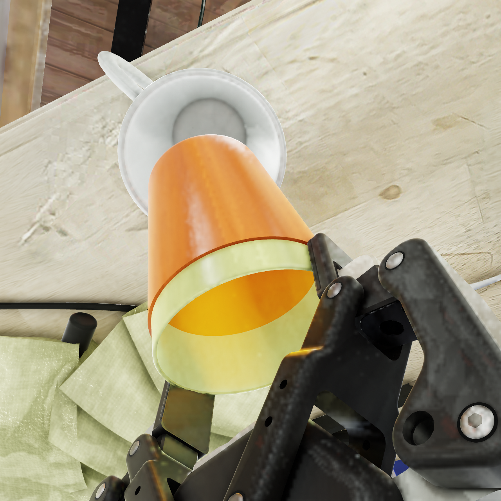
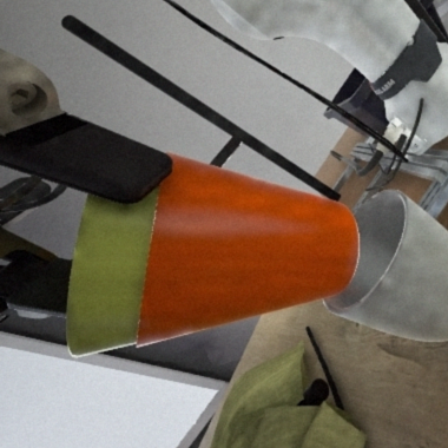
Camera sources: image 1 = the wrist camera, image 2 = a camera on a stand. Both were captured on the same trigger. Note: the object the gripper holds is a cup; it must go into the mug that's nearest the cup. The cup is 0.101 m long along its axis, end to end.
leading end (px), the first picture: (205, 183)
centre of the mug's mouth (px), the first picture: (202, 158)
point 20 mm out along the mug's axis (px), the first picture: (201, 165)
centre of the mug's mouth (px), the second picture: (359, 244)
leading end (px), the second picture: (333, 247)
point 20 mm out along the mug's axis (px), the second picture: (335, 231)
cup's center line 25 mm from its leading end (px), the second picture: (296, 246)
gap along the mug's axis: 16.6 mm
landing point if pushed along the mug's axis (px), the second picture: (353, 258)
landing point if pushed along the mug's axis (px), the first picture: (206, 176)
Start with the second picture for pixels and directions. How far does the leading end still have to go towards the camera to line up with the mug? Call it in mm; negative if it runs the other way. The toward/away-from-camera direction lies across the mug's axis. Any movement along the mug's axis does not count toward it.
-2.2
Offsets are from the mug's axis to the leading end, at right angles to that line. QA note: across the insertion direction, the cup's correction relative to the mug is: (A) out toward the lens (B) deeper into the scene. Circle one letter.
B
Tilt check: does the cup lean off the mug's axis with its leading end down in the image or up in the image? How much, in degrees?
22.5° up
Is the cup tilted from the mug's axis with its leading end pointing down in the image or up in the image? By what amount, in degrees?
22.5° up
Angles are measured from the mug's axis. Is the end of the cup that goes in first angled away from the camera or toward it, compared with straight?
away
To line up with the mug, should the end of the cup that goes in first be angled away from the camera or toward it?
toward
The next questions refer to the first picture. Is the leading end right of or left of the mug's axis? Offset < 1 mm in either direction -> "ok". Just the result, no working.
right
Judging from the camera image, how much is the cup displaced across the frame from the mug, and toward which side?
1.7 mm toward the right
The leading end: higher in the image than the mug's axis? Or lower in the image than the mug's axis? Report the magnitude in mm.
10.0 mm lower
